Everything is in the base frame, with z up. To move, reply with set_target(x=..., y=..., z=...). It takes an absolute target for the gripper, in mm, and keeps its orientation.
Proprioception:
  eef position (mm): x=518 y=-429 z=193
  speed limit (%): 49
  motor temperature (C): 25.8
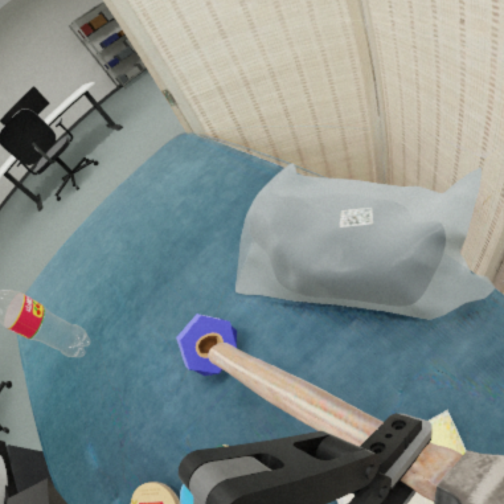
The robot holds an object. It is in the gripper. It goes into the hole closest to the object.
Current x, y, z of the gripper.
x=518 y=-429 z=193
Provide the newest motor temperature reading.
25.8 C
